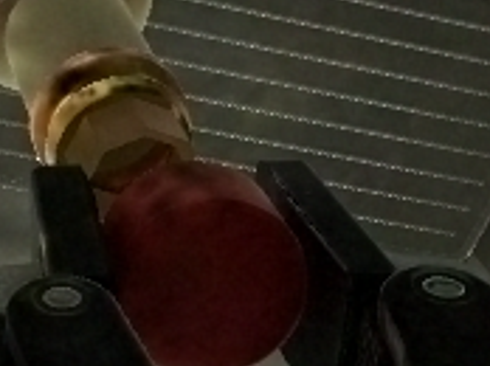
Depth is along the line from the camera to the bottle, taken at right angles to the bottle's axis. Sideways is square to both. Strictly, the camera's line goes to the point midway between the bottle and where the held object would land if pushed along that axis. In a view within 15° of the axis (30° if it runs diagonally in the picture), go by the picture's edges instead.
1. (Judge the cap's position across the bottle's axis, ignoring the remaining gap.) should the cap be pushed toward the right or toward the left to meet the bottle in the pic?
toward the left
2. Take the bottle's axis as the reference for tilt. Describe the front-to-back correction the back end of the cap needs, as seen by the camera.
Leaning away from the camera
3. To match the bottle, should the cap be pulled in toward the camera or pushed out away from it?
Pushed out
